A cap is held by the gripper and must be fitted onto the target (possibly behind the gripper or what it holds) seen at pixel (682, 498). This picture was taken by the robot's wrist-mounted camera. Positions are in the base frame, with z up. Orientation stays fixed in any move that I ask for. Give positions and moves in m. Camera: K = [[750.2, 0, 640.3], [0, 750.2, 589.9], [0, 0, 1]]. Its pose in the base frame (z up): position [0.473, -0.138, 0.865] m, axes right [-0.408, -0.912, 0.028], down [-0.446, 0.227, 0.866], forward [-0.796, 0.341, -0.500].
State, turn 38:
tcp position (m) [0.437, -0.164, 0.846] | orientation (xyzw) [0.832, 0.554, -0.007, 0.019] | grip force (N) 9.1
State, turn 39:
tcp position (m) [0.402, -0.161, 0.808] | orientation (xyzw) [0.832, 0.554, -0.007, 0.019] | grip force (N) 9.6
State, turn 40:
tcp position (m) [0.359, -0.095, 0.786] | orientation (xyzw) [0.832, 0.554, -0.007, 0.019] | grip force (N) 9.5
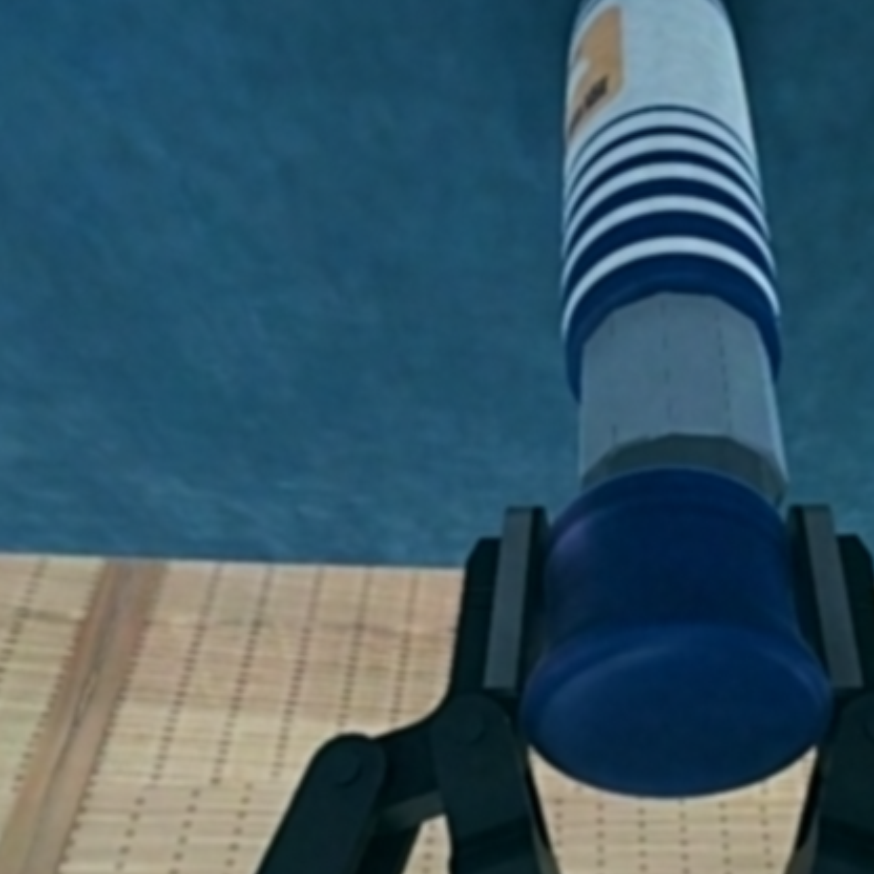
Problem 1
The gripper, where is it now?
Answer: [0.359, -0.095, 0.786]

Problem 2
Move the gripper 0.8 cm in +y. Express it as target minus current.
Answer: [0.000, 0.008, 0.000]

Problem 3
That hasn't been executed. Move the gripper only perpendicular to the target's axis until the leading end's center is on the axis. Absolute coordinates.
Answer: [0.362, -0.100, 0.786]
